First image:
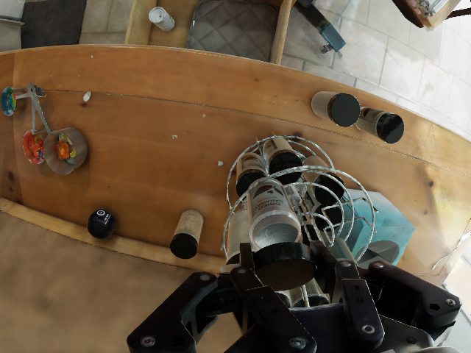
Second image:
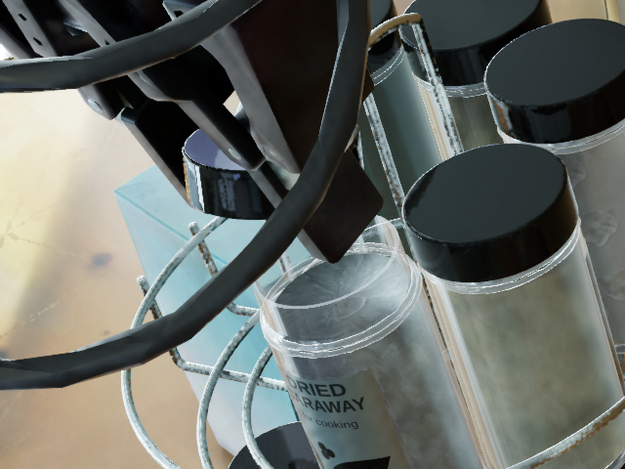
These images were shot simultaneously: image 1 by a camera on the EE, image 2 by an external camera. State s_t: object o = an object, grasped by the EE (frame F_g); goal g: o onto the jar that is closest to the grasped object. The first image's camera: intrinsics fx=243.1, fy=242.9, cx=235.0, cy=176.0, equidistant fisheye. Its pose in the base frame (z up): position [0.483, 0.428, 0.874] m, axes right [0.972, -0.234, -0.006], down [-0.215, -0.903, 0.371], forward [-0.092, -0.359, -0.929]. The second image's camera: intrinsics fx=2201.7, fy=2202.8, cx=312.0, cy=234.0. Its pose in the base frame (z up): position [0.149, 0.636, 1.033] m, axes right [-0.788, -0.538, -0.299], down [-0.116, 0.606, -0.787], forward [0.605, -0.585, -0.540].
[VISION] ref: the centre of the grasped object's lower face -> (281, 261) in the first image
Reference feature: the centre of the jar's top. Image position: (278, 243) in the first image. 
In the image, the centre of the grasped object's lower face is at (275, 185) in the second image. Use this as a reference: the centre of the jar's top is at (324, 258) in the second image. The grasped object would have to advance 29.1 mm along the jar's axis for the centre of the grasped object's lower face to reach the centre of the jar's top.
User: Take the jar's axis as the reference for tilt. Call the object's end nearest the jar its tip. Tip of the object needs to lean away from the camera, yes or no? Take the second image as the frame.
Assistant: Yes
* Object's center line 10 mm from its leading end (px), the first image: (283, 273)
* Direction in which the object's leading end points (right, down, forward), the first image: [-0.01, -0.61, 0.79]
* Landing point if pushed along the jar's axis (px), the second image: (311, 276)

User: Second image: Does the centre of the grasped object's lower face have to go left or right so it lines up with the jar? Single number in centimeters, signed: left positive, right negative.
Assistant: -0.48

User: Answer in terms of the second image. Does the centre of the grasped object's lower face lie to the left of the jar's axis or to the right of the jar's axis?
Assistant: Left
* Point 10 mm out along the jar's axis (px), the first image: (279, 251)

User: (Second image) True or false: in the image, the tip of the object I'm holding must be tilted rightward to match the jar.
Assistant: True

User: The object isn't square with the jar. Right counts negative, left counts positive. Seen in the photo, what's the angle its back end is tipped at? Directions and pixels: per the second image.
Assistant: -13°
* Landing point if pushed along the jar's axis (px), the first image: (276, 236)

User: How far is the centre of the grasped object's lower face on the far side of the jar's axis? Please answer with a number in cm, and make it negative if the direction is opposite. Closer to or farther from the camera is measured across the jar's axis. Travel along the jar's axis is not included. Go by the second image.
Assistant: -0.54

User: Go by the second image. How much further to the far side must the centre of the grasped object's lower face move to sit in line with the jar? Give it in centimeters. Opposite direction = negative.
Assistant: +0.54
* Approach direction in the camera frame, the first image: [0.01, -0.37, 0.93]
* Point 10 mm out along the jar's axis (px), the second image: (312, 228)

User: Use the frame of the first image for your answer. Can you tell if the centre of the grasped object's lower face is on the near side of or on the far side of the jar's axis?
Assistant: Near side

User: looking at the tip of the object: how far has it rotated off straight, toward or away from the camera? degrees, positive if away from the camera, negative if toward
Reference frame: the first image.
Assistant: -16°

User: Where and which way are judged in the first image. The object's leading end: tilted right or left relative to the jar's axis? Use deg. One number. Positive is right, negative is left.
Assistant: +3
